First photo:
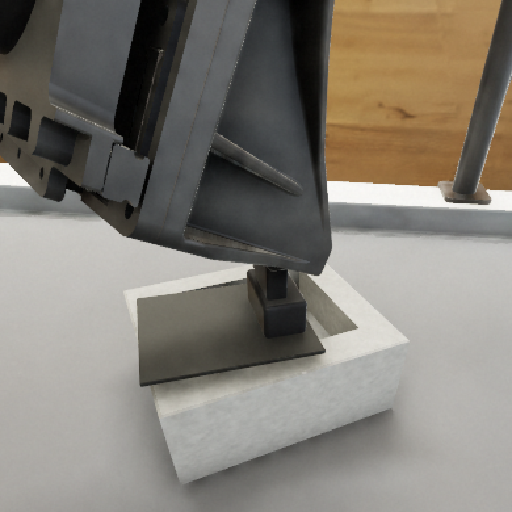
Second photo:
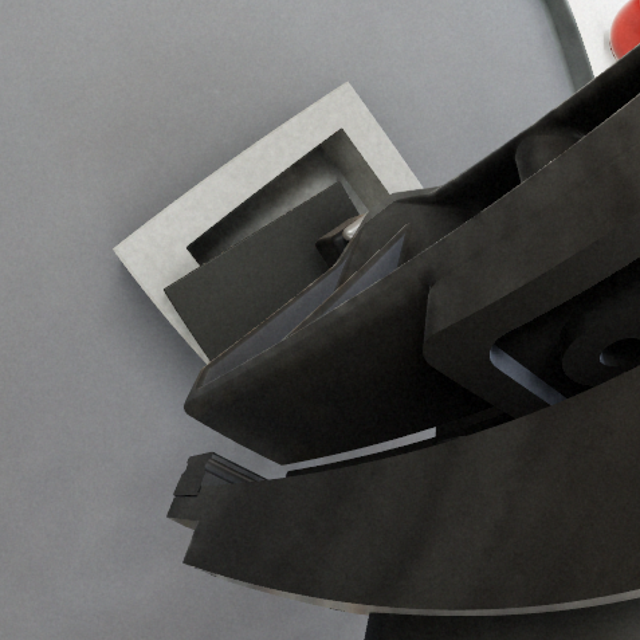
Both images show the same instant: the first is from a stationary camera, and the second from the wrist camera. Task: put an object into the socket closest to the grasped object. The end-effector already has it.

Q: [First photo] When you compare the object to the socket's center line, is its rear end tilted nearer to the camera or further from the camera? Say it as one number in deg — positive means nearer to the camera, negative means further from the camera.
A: -1
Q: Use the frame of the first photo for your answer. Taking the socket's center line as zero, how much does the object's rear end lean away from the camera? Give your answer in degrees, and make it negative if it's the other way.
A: 1
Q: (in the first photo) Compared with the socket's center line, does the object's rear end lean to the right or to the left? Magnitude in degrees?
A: right, 1°
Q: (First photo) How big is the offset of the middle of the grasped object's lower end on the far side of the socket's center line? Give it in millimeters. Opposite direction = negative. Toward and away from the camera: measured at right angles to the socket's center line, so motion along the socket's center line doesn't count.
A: -14.0
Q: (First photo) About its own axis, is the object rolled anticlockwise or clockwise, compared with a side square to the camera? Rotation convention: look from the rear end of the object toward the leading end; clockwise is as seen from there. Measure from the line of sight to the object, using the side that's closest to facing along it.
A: anticlockwise
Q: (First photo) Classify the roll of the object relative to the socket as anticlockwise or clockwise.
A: clockwise
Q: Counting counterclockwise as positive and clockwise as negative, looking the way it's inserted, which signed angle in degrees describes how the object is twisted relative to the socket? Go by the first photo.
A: -8°
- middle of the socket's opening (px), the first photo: [258, 310]
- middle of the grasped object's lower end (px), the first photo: [224, 325]
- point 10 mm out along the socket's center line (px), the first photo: [257, 292]
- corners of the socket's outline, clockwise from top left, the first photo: [166, 295], [299, 266], [359, 328], [199, 373]
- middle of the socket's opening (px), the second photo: [323, 252]
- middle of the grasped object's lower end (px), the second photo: [304, 308]
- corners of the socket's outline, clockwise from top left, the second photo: [185, 247], [341, 127], [432, 253], [306, 387]
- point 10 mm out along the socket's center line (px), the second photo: [336, 250]
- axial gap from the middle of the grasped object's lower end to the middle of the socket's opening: 3.2 mm
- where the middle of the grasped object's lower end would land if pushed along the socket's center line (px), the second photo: [301, 308]
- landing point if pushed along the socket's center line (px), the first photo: [224, 331]
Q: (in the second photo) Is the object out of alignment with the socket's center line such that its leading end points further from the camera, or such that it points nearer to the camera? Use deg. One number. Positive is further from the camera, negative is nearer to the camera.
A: 0
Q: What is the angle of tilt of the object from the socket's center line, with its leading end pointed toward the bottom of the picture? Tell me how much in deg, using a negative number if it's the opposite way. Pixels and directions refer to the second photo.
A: 1
